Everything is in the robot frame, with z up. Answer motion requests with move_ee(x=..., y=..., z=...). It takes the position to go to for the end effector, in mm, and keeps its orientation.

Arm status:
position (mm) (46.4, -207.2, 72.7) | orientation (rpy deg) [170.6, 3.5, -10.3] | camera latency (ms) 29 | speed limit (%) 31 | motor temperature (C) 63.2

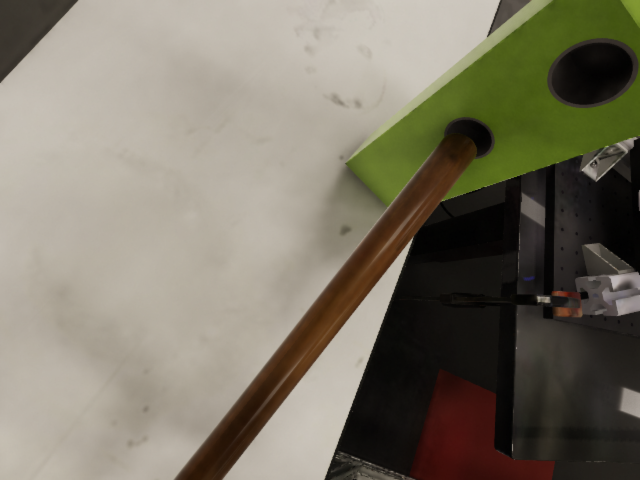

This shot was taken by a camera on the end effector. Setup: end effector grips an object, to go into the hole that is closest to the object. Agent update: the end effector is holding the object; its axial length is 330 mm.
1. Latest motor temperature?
63.2 C
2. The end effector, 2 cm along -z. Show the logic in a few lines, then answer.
Now at (46.4, -207.2, 72.7)
Move by (0.0, 0.0, -20.0)
x: 46.4 + 0.0 = 46.4
y: -207.2 + 0.0 = -207.2
z: 72.7 - 20.0 = 52.7
Answer: move_ee(x=46.4, y=-207.2, z=52.7)
